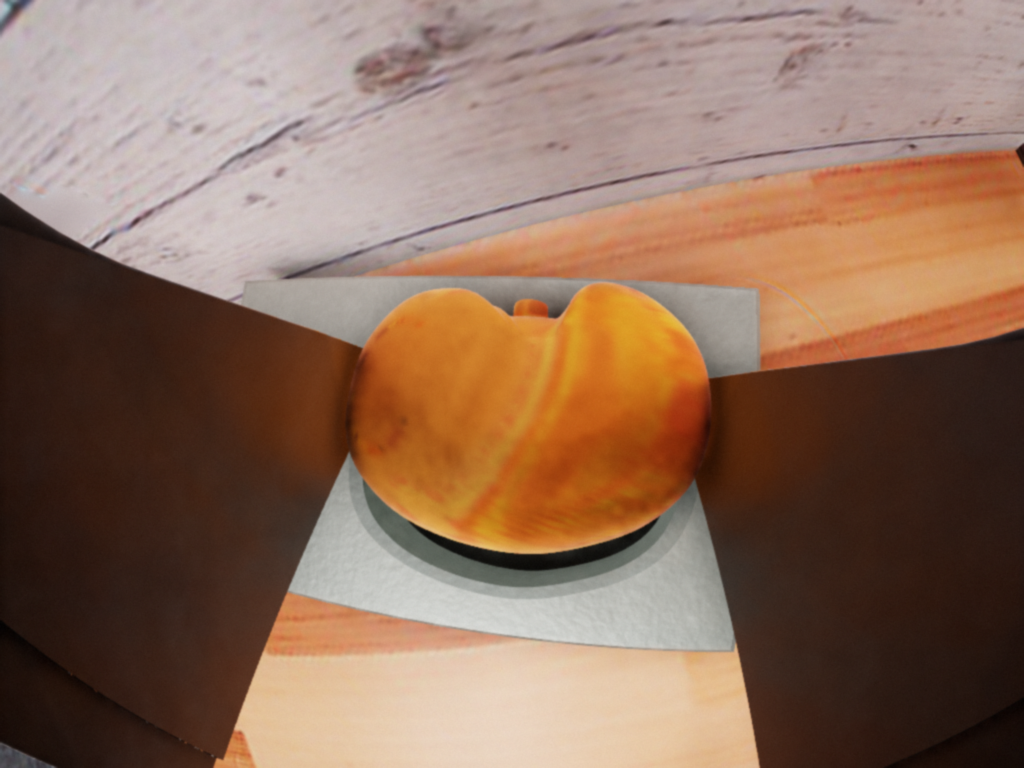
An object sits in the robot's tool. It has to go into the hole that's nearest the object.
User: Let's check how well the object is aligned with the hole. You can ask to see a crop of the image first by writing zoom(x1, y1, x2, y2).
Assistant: zoom(360, 150, 970, 760)
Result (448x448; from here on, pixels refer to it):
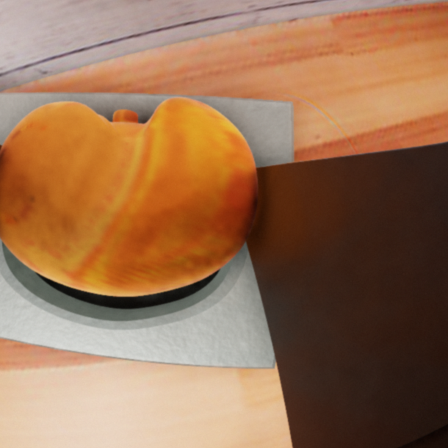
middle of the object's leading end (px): (123, 200)
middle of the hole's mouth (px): (114, 230)
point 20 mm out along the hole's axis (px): (98, 232)
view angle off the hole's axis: 10°
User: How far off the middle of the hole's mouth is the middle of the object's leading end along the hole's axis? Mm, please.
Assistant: Can't tell exactly when looking along the axis: about 0 to 12 mm. A look from the side would help.
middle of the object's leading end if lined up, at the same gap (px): (108, 231)
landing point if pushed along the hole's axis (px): (128, 202)
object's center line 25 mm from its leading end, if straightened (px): (104, 194)
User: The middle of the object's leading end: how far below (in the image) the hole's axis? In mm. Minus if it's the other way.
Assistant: -8
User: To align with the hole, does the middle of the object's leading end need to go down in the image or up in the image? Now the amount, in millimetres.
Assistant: down, 8 mm
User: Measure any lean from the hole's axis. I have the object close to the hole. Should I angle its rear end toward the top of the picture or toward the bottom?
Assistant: Bottom
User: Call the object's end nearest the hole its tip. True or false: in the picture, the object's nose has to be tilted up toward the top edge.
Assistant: True
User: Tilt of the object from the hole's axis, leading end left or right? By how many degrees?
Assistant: left, 11°
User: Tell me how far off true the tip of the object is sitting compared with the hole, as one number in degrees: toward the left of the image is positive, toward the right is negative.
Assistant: 11°
